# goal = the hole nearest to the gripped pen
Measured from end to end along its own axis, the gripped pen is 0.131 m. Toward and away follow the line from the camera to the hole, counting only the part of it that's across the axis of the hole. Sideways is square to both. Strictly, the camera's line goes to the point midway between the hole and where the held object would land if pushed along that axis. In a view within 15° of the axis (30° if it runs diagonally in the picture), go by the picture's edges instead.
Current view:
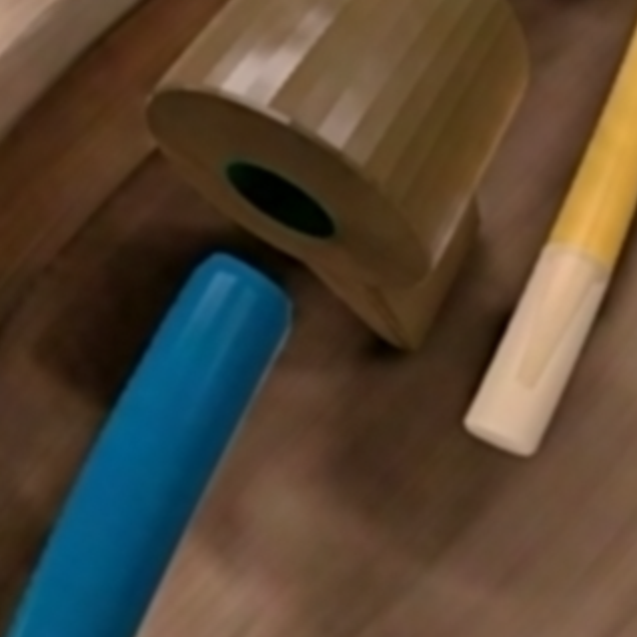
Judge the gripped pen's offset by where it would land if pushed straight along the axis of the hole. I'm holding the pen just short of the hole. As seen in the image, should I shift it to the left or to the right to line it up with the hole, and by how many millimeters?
To the left, 2.4 mm

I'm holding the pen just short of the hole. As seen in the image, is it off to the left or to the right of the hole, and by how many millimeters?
To the right, 2.4 mm

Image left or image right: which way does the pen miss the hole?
Image right

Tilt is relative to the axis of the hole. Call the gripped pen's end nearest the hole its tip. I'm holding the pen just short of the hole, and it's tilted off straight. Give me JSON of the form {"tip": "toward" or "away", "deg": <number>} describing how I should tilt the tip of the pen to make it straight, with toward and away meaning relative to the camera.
{"tip": "toward", "deg": 7}

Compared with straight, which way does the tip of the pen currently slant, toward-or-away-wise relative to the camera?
Away from the camera
